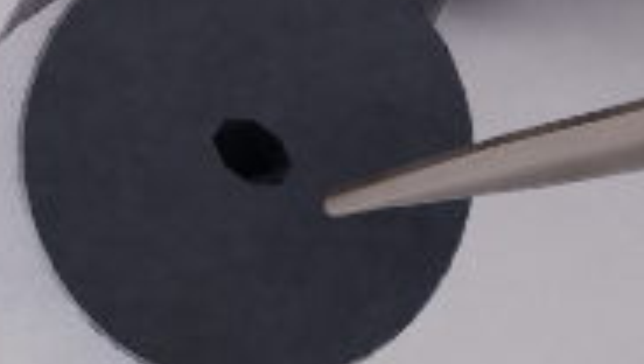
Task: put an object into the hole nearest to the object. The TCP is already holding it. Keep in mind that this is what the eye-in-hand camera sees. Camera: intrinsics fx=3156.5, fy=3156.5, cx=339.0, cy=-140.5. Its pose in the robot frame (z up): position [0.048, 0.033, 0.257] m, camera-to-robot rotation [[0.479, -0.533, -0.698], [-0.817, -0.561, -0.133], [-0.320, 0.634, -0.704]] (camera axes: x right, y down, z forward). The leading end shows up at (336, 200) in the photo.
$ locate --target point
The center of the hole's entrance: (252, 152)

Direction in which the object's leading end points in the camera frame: [-0.41, 0.18, 0.89]

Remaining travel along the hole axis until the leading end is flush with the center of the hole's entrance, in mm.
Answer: Hard to tell from nearly end-on: probably 0 to 19 mm. A side view would settle it.
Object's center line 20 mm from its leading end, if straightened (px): (401, 184)
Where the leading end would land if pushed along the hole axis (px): (295, 211)

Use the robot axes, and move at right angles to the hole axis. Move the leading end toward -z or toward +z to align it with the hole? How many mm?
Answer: -z, 2 mm

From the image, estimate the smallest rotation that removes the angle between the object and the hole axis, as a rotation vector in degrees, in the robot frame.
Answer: [-3, -6, 6]

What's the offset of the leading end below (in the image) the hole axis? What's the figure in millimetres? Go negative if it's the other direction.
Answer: 6

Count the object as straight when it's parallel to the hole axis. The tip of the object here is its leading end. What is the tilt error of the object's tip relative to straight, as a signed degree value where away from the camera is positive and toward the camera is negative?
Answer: -9°

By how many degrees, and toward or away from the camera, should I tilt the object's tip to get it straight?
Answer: 9 degrees, away from the camera.

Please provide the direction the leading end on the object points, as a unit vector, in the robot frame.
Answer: [-0.92, 0.12, -0.38]

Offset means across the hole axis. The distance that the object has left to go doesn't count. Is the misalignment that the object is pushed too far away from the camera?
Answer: Yes
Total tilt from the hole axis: 9 degrees
